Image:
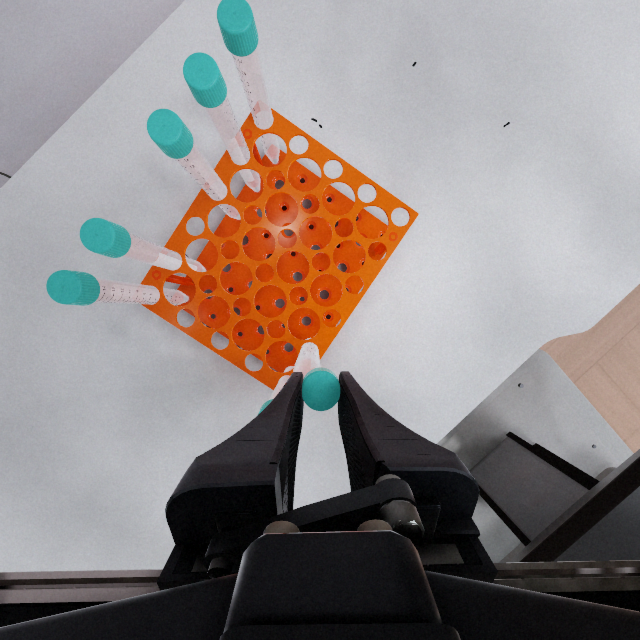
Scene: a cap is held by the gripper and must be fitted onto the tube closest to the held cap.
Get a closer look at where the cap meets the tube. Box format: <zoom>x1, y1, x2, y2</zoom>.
<zoom>270, 330, 370, 430</zoom>
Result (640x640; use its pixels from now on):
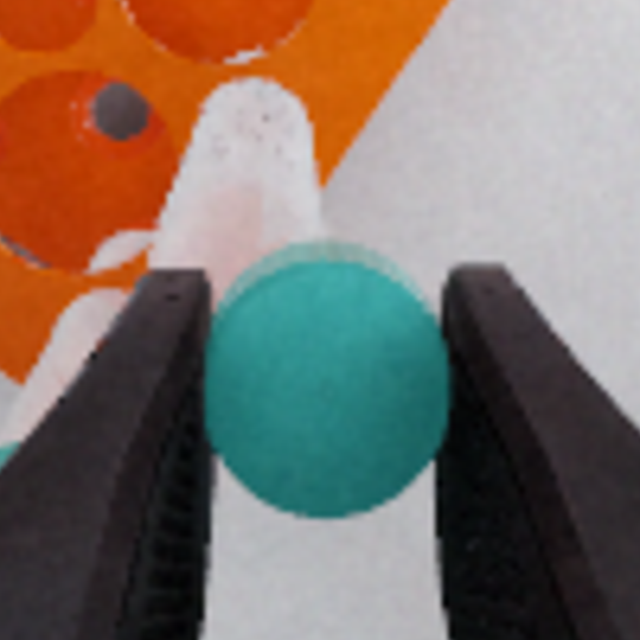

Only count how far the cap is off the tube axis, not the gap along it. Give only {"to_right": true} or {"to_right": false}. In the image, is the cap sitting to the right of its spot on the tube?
{"to_right": true}

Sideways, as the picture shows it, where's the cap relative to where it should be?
Too far right

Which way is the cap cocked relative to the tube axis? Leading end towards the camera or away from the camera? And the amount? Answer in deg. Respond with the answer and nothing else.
9.1° away

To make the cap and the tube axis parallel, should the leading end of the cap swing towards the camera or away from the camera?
Towards

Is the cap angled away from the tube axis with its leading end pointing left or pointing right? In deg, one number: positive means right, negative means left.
+0.7

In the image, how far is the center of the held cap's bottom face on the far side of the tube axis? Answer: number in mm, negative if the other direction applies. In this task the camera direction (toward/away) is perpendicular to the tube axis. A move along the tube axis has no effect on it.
+5.0

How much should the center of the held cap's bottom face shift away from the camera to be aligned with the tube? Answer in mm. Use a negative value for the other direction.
-5.0

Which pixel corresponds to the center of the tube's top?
(236,266)

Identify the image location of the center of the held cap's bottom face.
(324,362)

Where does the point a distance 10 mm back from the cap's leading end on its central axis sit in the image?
(326,389)

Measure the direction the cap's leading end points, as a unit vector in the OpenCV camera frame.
[-0.01, 0.11, 0.99]

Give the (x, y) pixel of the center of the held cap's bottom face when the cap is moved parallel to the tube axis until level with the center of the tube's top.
(321,320)

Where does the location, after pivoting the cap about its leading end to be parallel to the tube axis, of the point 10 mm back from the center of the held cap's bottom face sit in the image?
(326,409)

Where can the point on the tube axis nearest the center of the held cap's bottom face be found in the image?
(230,302)
